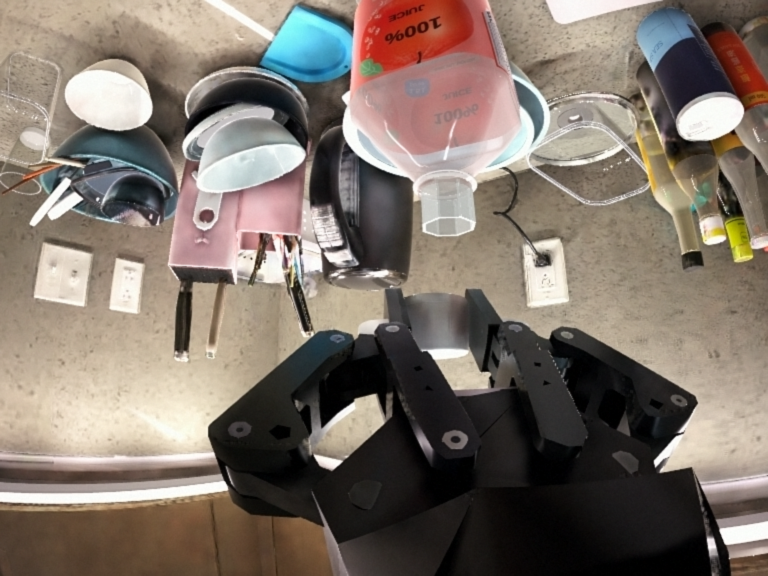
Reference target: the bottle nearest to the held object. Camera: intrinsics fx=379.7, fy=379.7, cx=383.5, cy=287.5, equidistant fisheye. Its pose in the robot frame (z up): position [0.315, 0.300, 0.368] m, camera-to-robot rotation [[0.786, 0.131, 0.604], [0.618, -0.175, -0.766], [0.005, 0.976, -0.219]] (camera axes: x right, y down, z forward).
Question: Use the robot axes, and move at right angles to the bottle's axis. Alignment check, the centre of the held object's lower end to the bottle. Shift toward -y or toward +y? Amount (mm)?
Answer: +y, 4.9 mm

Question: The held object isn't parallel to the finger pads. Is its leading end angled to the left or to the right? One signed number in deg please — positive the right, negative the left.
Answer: +1

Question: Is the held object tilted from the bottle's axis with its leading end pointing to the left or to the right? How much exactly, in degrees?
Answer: left, 1°

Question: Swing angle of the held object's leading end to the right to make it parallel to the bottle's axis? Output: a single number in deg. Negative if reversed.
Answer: +1

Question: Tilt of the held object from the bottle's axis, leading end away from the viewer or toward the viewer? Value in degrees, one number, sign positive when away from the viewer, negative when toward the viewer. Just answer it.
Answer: +5

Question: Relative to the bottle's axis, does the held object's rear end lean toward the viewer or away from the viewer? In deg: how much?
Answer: toward, 5°

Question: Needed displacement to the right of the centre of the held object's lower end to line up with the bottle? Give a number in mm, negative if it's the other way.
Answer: +9.6

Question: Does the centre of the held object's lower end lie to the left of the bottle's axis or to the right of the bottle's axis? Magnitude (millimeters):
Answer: left, 9.6 mm

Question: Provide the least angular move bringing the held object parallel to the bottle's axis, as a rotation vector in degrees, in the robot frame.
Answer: [4, 3, 0]

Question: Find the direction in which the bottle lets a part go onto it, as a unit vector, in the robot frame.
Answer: [0.00, 0.00, -1.00]

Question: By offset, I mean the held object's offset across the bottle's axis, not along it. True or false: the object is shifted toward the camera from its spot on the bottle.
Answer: True

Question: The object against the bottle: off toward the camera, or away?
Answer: toward the camera

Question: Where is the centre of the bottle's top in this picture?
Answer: (448, 227)

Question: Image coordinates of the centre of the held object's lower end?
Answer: (431, 302)

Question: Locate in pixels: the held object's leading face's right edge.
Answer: (467, 300)

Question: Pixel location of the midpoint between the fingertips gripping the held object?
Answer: (431, 308)

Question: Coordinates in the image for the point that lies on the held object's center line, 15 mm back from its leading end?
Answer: (432, 335)

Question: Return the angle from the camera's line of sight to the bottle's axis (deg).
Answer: 68°

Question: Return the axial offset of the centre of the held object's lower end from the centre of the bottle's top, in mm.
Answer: 37.0 mm

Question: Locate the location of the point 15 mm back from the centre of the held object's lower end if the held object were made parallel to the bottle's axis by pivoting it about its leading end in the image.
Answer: (432, 336)

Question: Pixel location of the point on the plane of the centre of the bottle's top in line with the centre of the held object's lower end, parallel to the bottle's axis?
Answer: (428, 225)
